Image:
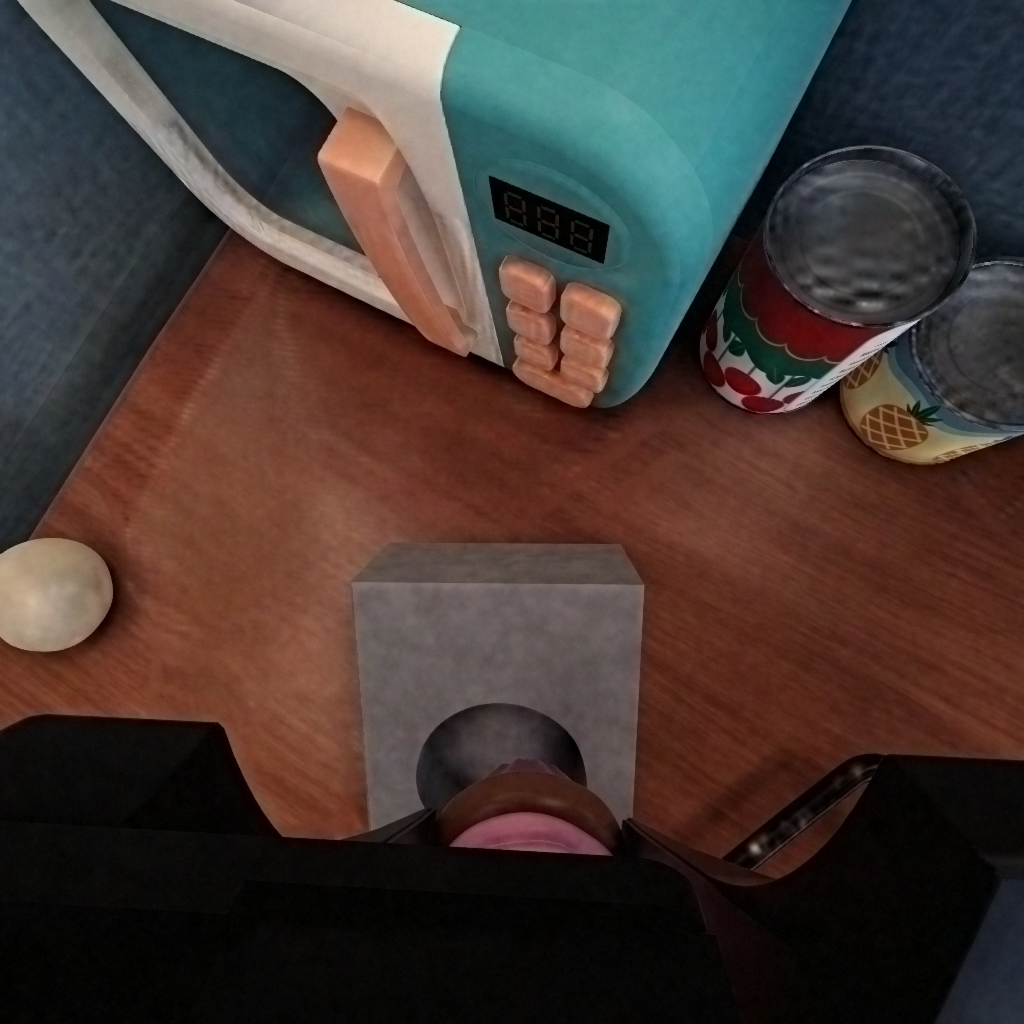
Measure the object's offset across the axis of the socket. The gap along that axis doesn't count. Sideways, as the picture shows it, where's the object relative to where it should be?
Too far right
